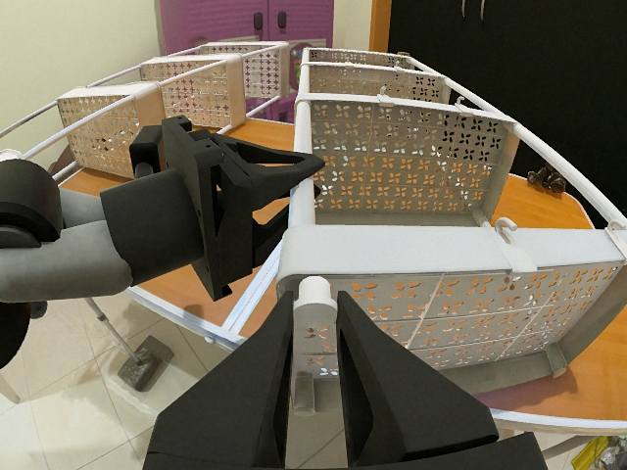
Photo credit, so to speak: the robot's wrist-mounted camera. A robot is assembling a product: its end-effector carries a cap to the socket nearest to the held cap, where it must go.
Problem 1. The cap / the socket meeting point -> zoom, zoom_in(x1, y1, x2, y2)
zoom_in(270, 240, 370, 340)
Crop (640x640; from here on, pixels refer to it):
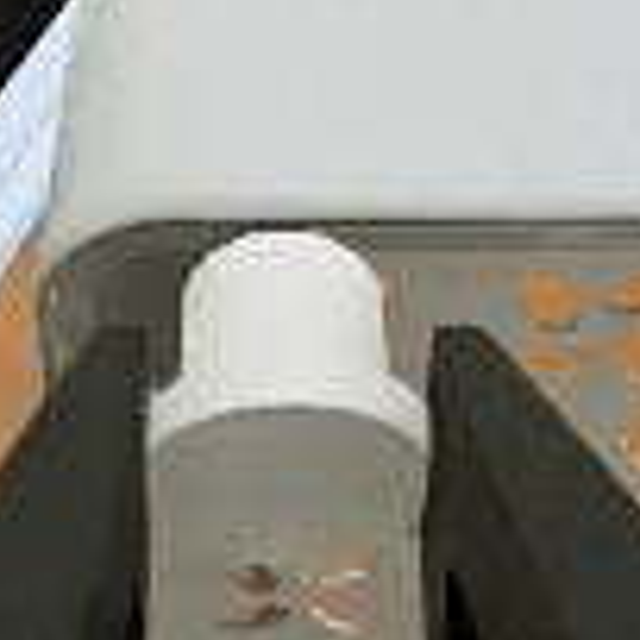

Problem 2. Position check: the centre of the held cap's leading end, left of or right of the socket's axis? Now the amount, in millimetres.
right, 7 mm

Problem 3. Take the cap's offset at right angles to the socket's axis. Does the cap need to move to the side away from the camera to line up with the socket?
Yes

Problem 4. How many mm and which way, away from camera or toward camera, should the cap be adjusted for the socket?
6 mm away from the camera.
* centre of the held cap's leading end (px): (282, 290)
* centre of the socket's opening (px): (184, 316)
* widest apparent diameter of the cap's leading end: 198 px
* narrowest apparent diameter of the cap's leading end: 123 px
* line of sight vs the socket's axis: 51.1°
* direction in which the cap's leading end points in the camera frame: [-0.01, -0.67, 0.75]
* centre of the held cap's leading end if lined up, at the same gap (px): (183, 346)
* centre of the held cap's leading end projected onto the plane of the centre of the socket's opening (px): (281, 260)
